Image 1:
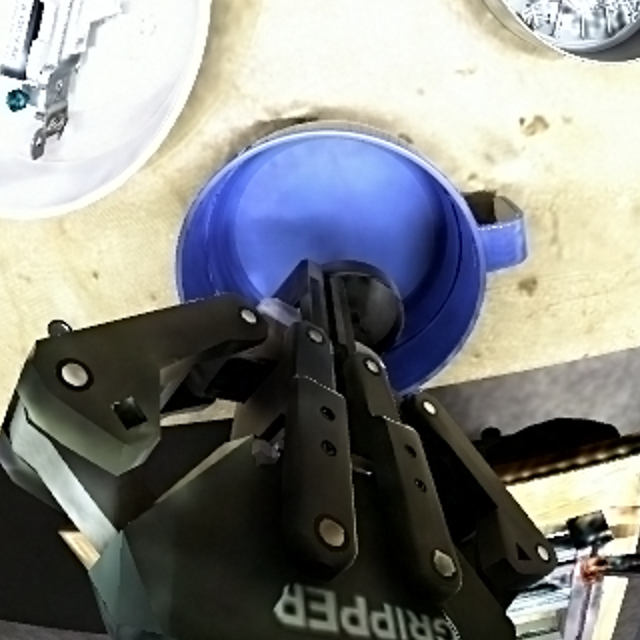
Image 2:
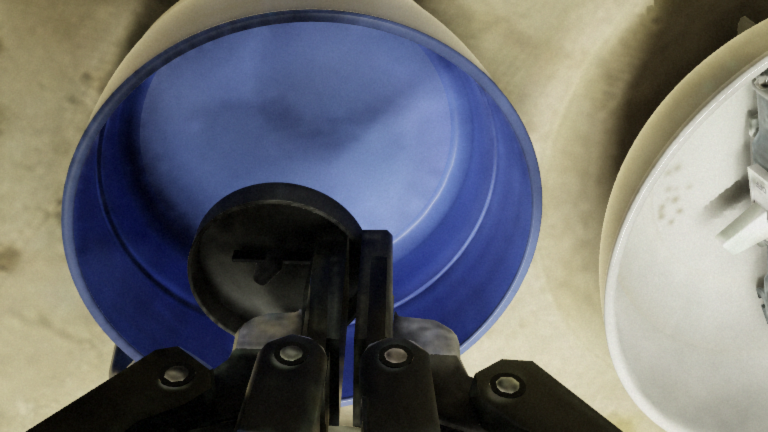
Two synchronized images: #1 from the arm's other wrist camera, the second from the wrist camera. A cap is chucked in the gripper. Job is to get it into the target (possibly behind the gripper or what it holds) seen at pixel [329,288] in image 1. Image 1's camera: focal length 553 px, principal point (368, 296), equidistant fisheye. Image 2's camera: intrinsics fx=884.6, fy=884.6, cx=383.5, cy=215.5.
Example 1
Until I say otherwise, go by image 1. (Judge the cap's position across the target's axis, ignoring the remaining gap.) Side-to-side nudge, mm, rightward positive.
-5.3 mm
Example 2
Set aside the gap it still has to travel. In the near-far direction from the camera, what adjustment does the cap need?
Move it nearer the camera.
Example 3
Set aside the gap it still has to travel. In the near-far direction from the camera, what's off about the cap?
It's too far from the camera.
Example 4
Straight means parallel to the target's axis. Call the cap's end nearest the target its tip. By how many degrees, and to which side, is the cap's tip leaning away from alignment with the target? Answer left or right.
6 degrees, left
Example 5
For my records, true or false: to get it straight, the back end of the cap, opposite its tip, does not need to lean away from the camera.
True
